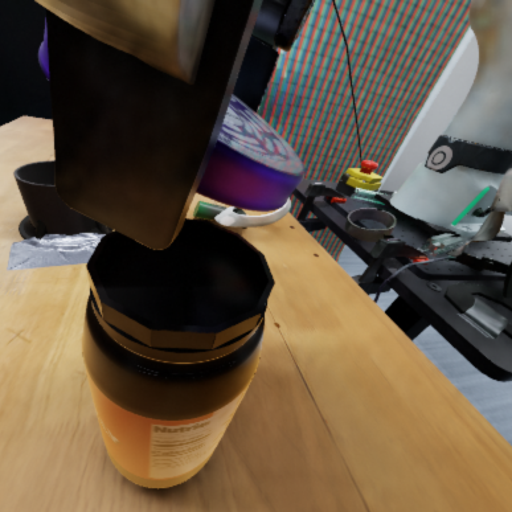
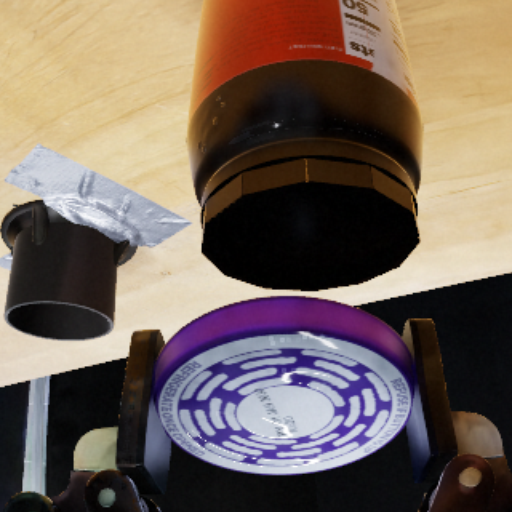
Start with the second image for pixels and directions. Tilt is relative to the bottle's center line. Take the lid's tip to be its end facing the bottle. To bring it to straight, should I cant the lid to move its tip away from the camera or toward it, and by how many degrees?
Tip toward the camera, 21°
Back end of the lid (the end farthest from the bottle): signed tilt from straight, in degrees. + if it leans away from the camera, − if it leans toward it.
-21°
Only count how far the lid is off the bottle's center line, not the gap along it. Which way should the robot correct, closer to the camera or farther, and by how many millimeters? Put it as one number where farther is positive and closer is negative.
-6 mm
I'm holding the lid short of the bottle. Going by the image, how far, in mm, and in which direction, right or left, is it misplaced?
9 mm, left
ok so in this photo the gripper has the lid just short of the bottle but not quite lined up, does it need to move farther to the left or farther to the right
farther to the right
